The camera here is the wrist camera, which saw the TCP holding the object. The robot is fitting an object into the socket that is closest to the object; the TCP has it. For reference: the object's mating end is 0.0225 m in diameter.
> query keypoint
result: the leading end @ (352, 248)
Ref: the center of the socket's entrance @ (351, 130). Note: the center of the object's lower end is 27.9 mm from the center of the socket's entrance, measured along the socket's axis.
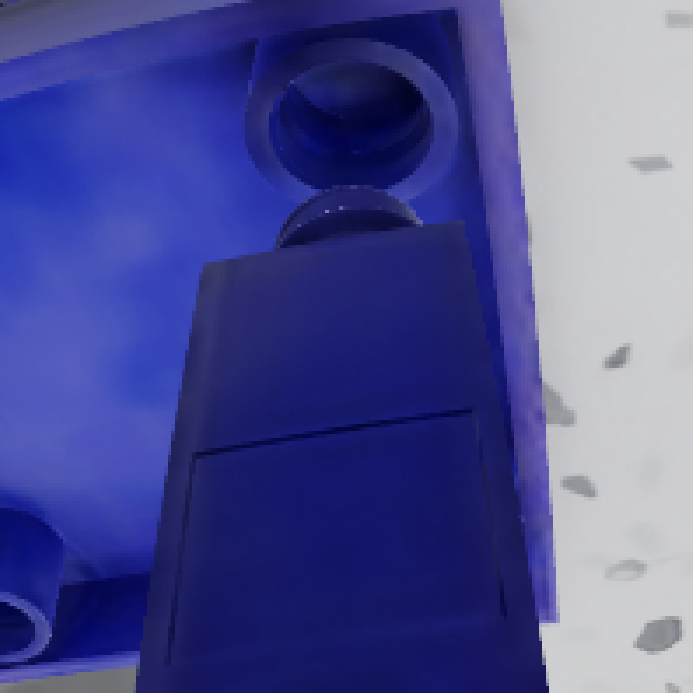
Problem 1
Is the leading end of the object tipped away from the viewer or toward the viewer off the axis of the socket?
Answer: Away
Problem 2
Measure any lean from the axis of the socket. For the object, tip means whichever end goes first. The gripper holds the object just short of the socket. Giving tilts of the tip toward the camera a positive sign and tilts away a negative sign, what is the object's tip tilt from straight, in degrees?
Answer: -8°
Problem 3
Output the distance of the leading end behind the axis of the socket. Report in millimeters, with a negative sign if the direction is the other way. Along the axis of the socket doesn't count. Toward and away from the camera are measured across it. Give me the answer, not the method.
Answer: 3.6
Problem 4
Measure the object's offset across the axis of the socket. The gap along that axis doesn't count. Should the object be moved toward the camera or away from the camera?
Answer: toward the camera
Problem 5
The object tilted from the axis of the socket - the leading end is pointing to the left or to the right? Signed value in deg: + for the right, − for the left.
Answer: -1
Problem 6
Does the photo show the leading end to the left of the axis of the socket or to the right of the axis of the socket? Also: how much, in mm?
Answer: 0.6 mm right
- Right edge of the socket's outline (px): (434, 133)
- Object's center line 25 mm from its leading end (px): (355, 342)
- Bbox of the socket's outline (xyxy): [268, 60, 434, 195]
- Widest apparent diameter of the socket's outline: 166 px
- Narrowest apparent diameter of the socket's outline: 134 px
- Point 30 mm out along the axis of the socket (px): (348, 236)
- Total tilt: 8°
